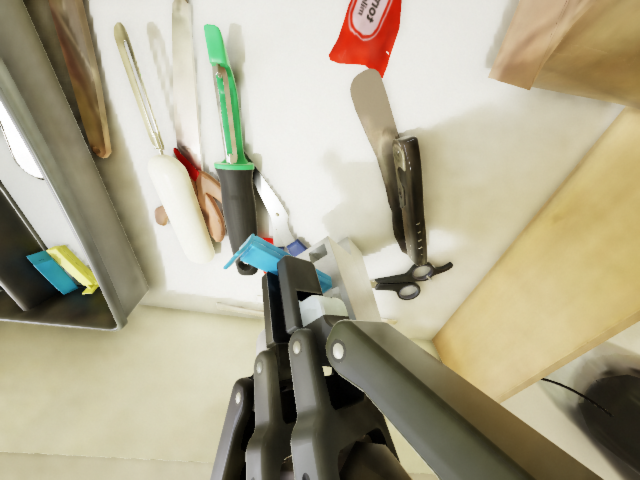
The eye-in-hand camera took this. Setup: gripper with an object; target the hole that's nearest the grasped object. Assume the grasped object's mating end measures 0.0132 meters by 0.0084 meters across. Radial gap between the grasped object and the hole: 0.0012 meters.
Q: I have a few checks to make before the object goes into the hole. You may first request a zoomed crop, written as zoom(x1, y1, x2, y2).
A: zoom(280, 240, 390, 350)
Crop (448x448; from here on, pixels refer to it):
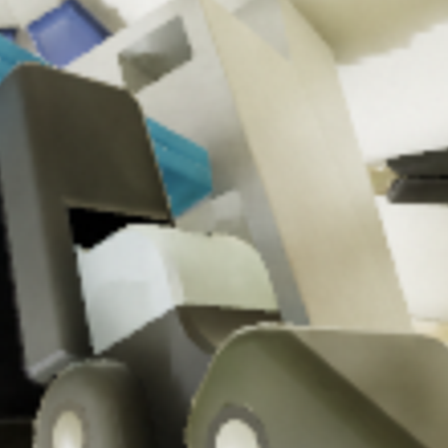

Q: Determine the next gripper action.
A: Swing the object's rear end 15° toward the camera, pivoting on its leading end. Shift the object 0.56 cm down in the image and 0.41 cm toward the camera. Then push it straight in.

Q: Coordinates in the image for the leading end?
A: [183, 190]

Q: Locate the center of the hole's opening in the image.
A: [205, 240]

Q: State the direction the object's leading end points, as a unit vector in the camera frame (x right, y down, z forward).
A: [0.73, 0.48, 0.49]

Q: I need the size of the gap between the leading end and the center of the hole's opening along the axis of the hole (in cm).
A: 0.48 cm

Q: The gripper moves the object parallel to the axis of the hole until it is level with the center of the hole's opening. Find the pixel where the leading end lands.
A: [199, 198]
